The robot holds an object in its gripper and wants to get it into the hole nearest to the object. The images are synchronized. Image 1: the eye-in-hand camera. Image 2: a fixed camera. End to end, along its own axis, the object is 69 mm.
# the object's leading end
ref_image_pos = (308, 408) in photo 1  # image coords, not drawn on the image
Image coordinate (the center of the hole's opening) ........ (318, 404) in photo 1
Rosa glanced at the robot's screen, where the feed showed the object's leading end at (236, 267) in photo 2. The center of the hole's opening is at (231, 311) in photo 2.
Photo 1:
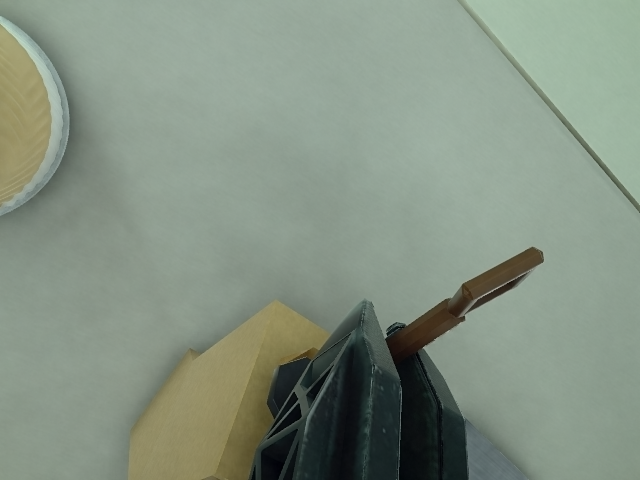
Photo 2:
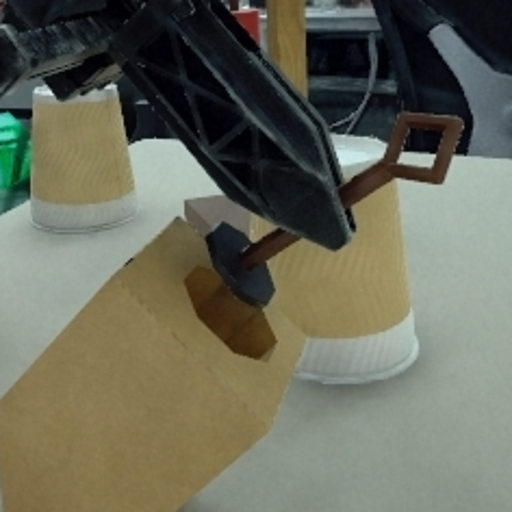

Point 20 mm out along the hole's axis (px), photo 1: (365, 383)
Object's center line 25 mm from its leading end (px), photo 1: (376, 363)
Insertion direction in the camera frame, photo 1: [-0.57, 0.46, 0.68]
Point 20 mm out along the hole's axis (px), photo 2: (280, 263)
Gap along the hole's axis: 7.6 mm
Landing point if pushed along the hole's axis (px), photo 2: (219, 284)
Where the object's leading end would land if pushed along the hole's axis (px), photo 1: (292, 416)
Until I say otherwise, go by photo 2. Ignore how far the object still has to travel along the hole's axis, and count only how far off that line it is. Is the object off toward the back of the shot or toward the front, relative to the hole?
Toward the back
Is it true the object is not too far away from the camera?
No
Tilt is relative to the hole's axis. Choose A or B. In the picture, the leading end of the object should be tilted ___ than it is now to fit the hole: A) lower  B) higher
A
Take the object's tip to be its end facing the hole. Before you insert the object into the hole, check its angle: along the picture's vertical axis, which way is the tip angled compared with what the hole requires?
Up
